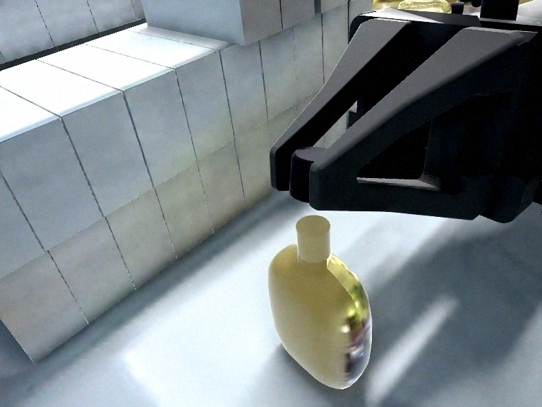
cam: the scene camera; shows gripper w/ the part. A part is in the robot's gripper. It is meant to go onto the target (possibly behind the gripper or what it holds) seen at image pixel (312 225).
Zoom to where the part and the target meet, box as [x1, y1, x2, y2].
[240, 140, 360, 260]
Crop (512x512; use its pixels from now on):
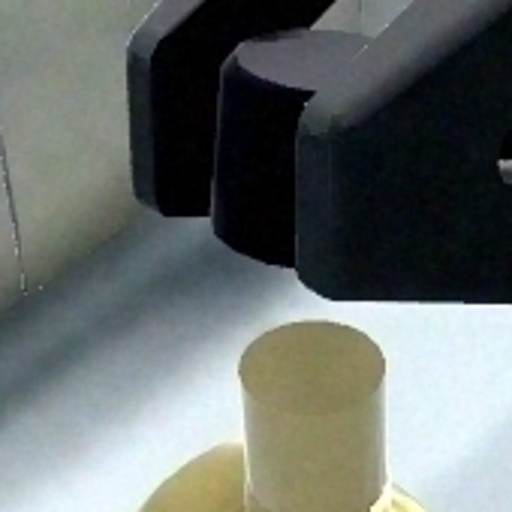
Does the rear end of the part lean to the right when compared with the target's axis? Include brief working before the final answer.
Bottom at (308, 232)
10 mm back along its center line: (320, 110)
If it were straight, that would be at (303, 122)
The difference has a component of 18.1 px to the right
At about 13.72 px/mm, that's 18.1 / 13.72 = 1.3 mm
Its rear end leans asin(1.3 / 10) = 7° that way, so its bottom points to the left
=> yes
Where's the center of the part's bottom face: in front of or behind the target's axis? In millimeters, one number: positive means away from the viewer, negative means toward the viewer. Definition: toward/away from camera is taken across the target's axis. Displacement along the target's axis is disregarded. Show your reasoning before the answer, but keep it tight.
Bottom at (308, 232), target at (311, 366)
Gap along the axis ≈ 10.7 mm
Pushed straight on, it lands at (314, 339)
Its miss has a component of 26.6 px away from the viewer
Scale that way ≈ 8.2 px/mm
Offset = 26.6 / 8.2 = 3.2 mm
=> 3.2
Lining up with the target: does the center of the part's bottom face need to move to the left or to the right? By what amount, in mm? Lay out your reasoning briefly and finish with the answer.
Bottom at (308, 232), target at (311, 366)
Gap along the axis ≈ 10.7 mm
Pushed straight on, it lands at (314, 339)
Its miss has a component of 4.2 px to the right
Scale that way ≈ 12.72 px/mm
Offset = 4.2 / 12.72 = 0.3 mm
=> left, 0.3 mm
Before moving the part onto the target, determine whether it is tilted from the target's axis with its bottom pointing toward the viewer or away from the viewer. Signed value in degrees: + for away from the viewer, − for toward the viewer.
-11
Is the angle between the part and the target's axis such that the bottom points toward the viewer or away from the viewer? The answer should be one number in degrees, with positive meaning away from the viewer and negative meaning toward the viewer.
-11
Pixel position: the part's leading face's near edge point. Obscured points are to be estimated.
(313, 278)
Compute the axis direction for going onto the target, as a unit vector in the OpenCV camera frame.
[0.10, 0.79, 0.61]
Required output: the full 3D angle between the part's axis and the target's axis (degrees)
13°
